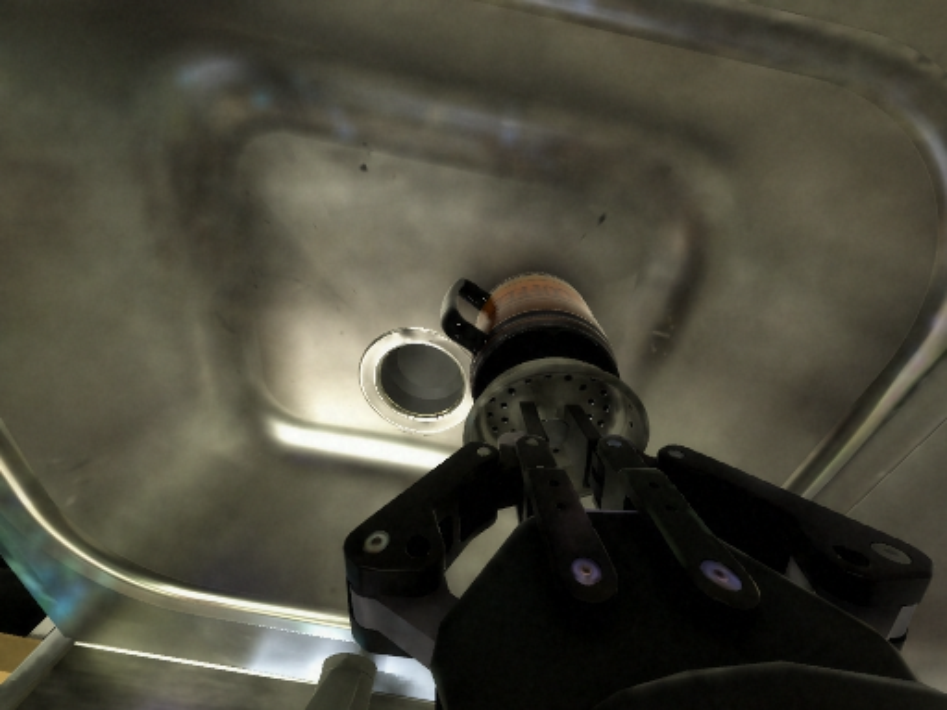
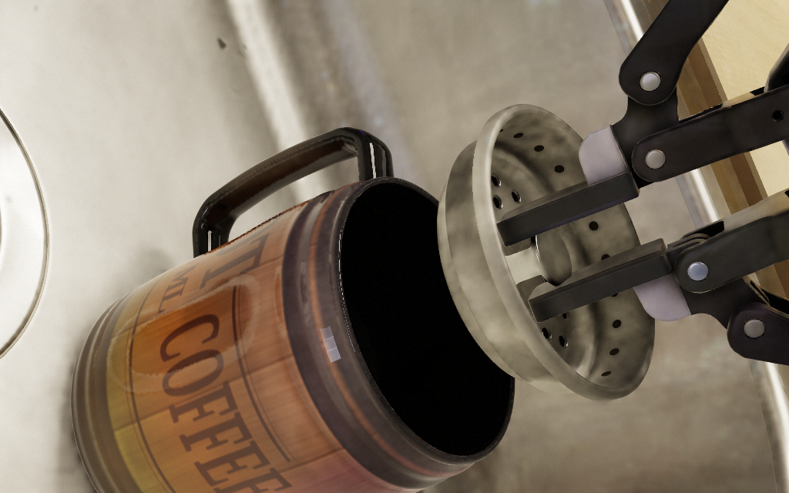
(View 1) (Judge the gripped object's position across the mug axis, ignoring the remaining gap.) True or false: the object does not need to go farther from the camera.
False
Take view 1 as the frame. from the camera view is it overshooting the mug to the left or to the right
to the left
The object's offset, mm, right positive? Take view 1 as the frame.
-1.0 mm
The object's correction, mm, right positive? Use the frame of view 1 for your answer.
1.0 mm
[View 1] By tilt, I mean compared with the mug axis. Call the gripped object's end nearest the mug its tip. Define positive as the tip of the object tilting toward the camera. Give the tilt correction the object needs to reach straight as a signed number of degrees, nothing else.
-4.2
